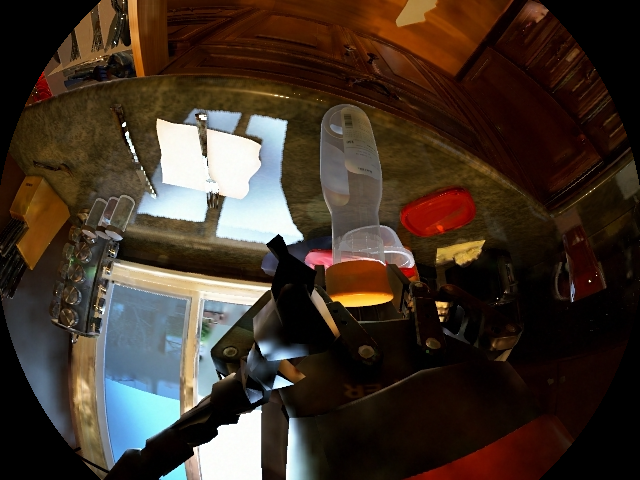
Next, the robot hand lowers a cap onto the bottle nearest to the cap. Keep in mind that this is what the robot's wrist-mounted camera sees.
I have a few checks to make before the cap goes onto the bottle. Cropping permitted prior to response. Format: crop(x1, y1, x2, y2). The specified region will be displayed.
crop(310, 220, 420, 330)
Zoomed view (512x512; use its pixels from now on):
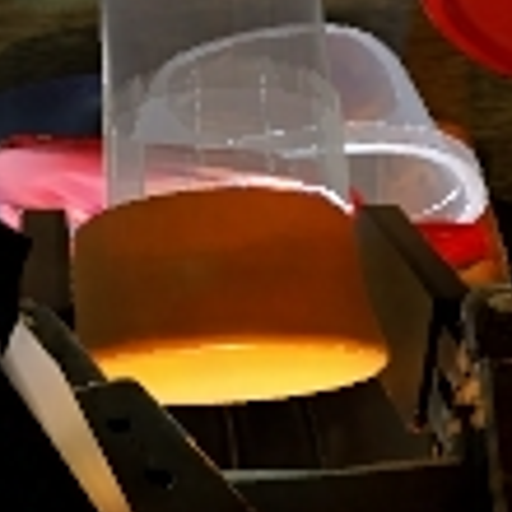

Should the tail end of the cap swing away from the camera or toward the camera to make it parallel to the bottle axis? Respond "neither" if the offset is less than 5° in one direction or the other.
neither

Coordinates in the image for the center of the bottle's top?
(228, 222)

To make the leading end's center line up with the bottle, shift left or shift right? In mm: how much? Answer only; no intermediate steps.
2.6 mm right

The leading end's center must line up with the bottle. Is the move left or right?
Right

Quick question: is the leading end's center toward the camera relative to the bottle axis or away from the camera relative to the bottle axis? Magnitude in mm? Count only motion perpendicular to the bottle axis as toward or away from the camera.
Can't tell exactly from this view: somewhere between 11.0 mm toward and 0.0 mm. A closer look or another angle would help.

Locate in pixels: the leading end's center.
(213, 235)

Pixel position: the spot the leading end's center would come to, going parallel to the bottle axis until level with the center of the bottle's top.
(212, 217)

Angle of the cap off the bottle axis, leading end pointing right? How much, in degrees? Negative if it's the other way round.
-1

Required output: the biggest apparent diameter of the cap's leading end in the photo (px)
279

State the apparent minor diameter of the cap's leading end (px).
85
